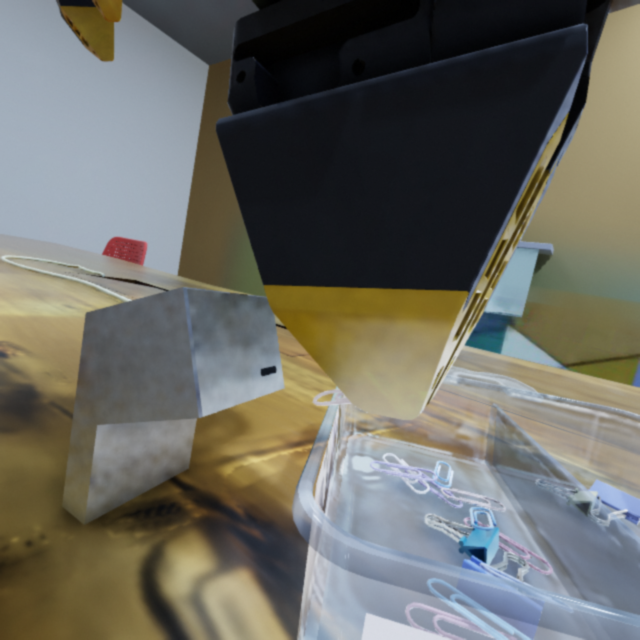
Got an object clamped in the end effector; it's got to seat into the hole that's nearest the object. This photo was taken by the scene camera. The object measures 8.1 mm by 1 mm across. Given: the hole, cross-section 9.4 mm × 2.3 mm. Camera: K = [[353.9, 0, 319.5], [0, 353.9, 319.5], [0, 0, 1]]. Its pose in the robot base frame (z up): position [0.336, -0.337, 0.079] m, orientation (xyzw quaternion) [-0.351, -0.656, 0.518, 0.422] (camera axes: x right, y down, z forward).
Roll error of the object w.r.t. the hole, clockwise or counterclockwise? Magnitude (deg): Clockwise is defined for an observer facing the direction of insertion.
counterclockwise, 16°
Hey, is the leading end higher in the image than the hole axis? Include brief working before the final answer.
Leading end at (313, 398), hole at (268, 370)
Gap along the axis ≈ 17.0 mm
Pushed straight in, it lands at (262, 403)
Its miss has a component of 31.3 px toward the bottom of the picture
Scale that way ≈ 3.34 px/mm
Offset = 31.3 / 3.34 = 9.4 mm
=> no
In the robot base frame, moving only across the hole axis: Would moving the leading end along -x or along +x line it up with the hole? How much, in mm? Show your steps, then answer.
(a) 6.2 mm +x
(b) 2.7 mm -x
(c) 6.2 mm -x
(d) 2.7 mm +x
Move toward the bottom of the picture ≈ -9.4 mm, along [0.14, 0.37, -0.92]
Move to the far side ≈ 4.9 mm, along [-0.99, 0.05, -0.13]
x: -9.4 × 0.14 + 4.9 × -0.99 = -6.2 mm
=> c
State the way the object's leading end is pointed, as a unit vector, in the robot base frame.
[-0.08, -0.91, -0.40]
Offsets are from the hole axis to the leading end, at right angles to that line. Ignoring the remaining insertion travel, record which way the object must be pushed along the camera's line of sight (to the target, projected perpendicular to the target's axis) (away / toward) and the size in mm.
Away, 4.9 mm
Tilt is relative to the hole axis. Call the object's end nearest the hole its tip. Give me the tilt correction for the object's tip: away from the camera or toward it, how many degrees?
Toward the camera, 5°
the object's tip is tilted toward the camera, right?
no
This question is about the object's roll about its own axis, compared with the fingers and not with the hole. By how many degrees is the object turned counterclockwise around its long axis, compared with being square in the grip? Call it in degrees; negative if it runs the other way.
14
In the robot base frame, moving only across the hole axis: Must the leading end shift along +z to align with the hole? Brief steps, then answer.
Move toward the bottom of the picture ≈ -9.4 mm, along [0.14, 0.37, -0.92]
Move to the far side ≈ 4.9 mm, along [-0.99, 0.05, -0.13]
z: -9.4 × -0.92 + 4.9 × -0.13 = 8.0 mm
=> yes
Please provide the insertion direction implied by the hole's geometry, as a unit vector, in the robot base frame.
[0.00, -0.93, -0.37]
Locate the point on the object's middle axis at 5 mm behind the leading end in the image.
(329, 397)
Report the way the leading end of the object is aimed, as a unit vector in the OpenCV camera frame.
[-0.86, 0.19, 0.47]
